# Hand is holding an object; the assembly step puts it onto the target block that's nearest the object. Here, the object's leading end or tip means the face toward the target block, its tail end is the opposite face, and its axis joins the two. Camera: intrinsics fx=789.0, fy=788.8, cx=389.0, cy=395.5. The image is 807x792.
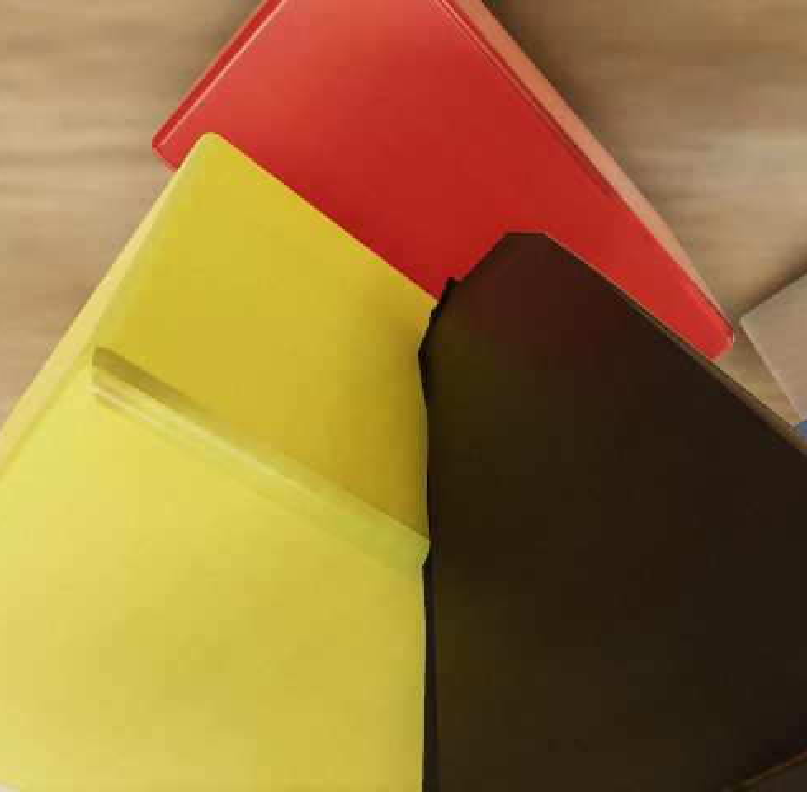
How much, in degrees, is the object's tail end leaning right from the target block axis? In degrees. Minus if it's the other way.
2

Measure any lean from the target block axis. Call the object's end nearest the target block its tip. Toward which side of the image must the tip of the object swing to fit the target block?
Right

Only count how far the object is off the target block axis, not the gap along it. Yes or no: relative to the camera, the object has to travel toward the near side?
Yes

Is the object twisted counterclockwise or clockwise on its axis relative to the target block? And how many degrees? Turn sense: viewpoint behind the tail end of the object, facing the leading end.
6 deg counterclockwise
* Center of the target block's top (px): (466, 254)
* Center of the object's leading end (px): (415, 476)
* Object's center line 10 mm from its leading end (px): (420, 562)
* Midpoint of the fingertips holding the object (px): (406, 523)
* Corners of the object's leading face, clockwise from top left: (210, 122), (761, 536), (534, 684), (14, 407)
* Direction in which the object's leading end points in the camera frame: [-0.01, -0.58, 0.81]
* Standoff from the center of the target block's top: 0.0247 m
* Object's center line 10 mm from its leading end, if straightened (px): (417, 563)
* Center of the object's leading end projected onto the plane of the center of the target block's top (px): (412, 328)
